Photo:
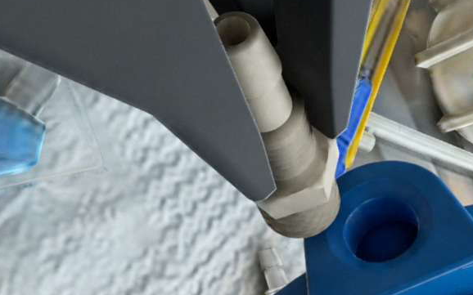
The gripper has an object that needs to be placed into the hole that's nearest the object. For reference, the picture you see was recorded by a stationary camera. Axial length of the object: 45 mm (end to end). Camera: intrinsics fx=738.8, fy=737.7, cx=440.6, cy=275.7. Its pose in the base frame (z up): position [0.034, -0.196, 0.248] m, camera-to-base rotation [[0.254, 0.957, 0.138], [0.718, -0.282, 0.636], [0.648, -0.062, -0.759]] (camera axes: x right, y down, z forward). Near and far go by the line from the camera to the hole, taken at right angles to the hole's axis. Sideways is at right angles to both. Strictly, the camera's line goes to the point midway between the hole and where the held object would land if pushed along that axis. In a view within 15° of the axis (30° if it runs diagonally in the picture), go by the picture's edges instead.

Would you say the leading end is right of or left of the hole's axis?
Left
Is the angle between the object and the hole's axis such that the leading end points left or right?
Left
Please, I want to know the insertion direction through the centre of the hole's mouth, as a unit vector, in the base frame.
[0.61, 0.54, -0.58]
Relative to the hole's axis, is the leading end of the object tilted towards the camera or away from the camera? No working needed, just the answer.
Away
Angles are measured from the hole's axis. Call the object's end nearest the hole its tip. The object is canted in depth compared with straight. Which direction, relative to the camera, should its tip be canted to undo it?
Toward the camera
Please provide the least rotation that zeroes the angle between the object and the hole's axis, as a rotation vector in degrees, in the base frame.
[6, -11, -3]
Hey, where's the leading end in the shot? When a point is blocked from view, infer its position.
(301, 203)
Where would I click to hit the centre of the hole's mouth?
(378, 222)
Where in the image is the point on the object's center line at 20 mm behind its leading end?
(276, 143)
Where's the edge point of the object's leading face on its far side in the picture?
(285, 172)
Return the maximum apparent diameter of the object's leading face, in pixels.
80
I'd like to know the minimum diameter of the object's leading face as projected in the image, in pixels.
70
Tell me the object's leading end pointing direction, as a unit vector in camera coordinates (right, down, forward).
[0.00, 0.34, 0.94]
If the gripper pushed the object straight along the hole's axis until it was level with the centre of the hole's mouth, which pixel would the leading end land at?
(316, 228)
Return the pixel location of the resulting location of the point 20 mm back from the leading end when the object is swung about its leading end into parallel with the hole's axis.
(255, 127)
